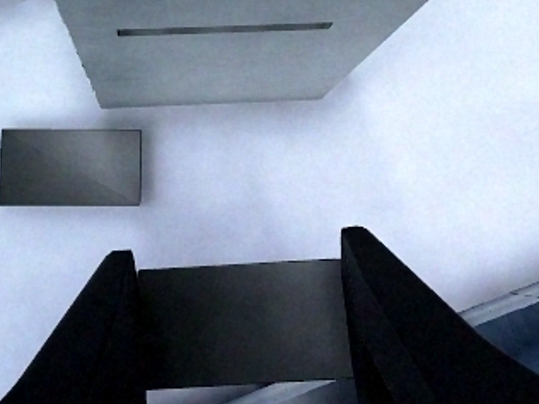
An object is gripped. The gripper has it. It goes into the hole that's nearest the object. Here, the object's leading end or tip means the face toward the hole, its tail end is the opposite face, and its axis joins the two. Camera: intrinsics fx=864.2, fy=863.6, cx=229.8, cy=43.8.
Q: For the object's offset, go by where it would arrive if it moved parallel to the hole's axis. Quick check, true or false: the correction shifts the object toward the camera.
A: True
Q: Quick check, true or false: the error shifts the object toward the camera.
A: False
